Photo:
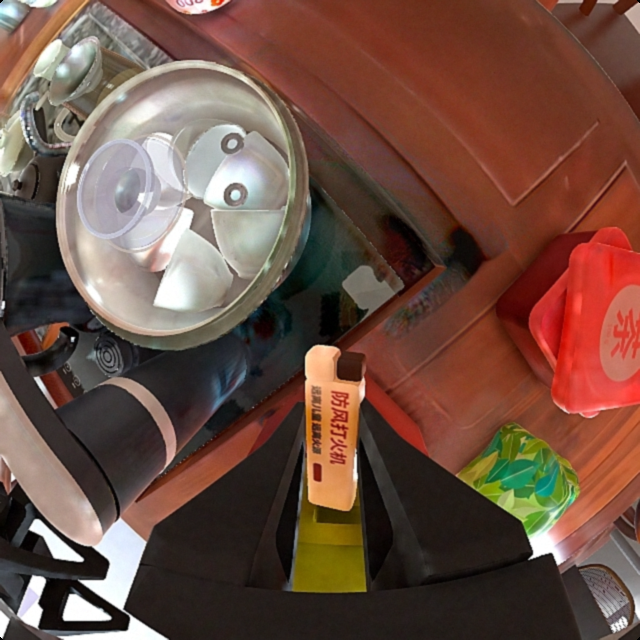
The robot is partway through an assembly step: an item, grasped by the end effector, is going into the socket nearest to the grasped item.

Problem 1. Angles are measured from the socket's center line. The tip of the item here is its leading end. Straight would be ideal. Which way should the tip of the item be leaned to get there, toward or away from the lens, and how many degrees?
Toward the lens, 5°

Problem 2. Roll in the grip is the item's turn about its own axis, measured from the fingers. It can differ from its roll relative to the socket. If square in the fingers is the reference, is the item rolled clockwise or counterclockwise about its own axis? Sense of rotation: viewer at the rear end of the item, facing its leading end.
Clockwise

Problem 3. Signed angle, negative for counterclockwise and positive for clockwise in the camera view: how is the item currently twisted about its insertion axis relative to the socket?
12°

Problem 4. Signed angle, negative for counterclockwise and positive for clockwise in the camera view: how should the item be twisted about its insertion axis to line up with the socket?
-12°

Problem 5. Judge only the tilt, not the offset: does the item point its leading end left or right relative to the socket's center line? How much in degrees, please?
1 deg left

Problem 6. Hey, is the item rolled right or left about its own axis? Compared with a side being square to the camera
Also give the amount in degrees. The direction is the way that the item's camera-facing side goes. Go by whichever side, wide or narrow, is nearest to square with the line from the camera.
15 deg left
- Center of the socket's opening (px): (338, 514)
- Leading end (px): (331, 501)
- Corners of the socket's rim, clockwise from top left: (315, 504), (362, 505), (362, 524), (312, 522)
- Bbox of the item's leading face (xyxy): [308, 489, 355, 513]
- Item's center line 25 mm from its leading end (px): (333, 461)
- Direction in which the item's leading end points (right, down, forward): [0.00, 0.96, 0.27]
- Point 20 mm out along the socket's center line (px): (338, 482)
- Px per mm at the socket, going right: 2.2
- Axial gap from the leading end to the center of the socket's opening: 8.6 mm
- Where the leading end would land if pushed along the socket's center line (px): (331, 513)
